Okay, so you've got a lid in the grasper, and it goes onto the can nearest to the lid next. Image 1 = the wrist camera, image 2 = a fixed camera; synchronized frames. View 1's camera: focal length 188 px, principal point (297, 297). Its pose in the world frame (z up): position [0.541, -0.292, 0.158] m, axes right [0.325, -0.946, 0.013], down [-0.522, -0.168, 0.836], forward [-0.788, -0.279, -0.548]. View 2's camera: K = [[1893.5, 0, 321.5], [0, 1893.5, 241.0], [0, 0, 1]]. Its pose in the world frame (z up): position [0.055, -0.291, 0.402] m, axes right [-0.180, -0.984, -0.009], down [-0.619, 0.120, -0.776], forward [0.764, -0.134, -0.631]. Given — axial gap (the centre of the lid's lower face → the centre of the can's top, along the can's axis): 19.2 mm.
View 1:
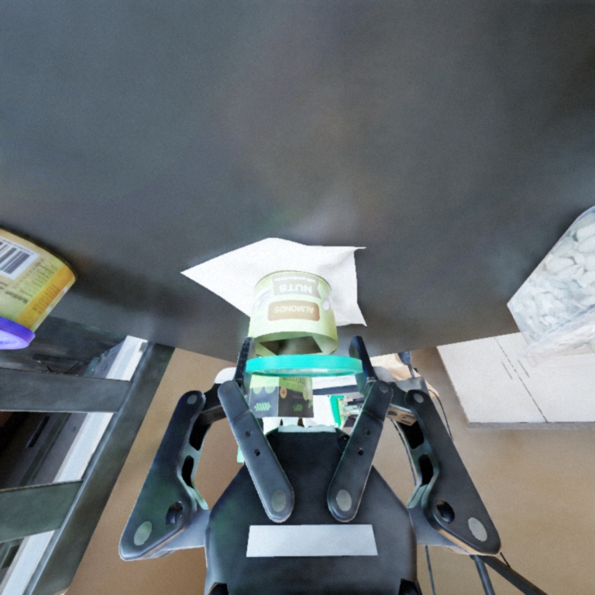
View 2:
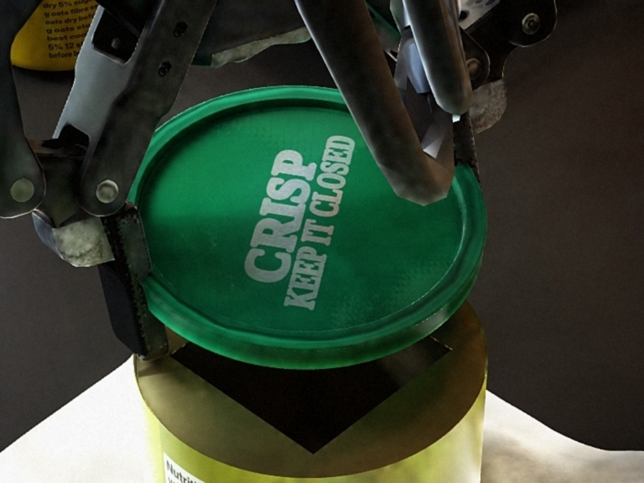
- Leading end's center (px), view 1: (303, 363)
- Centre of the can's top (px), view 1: (292, 347)
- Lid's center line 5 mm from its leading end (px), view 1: (303, 370)
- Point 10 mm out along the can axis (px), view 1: (292, 358)
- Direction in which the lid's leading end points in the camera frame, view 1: [0.00, -0.90, 0.44]
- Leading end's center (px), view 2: (299, 229)
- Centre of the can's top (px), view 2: (310, 351)
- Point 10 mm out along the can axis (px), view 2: (309, 319)
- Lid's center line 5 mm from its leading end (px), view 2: (300, 215)
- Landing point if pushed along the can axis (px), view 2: (301, 291)
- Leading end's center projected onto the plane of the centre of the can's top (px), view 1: (302, 340)
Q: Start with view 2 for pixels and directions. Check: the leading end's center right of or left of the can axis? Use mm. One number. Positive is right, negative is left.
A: -1.9
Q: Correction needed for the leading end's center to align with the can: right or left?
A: Right
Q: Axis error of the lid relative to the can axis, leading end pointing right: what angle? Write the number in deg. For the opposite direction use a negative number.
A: -2.9
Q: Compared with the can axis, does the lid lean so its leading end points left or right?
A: Left
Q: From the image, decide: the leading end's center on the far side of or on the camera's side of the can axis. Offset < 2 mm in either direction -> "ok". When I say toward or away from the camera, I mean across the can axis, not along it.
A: Far side
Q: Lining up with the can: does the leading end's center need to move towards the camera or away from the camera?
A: Towards
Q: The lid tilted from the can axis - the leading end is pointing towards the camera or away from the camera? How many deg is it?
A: Away, 6.6 degrees
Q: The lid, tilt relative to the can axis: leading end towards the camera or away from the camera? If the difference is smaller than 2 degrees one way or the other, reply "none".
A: Away
